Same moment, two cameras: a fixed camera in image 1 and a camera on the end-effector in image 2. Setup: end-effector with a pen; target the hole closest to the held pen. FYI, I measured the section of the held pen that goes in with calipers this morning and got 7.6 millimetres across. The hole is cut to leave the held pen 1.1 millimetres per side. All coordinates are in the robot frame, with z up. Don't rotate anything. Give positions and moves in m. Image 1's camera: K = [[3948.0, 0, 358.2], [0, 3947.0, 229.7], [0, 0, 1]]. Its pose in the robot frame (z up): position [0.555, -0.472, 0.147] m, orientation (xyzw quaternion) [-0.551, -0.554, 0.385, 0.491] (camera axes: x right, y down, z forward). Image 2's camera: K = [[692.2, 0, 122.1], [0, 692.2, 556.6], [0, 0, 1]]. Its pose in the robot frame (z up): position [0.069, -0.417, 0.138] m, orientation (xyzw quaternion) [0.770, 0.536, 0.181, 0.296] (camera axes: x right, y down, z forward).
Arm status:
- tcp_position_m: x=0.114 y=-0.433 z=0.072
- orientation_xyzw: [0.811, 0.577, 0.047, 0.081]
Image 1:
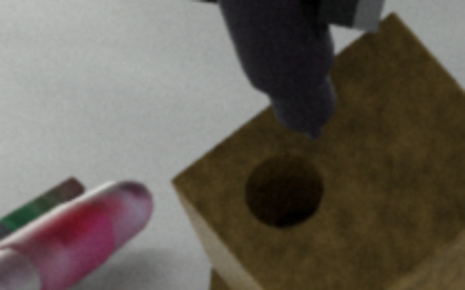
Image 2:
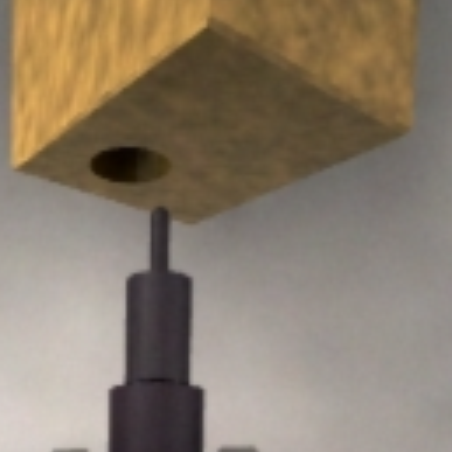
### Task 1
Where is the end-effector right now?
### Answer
x=0.114 y=-0.433 z=0.072
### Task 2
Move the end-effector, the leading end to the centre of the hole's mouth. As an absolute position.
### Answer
x=0.110 y=-0.436 z=0.064
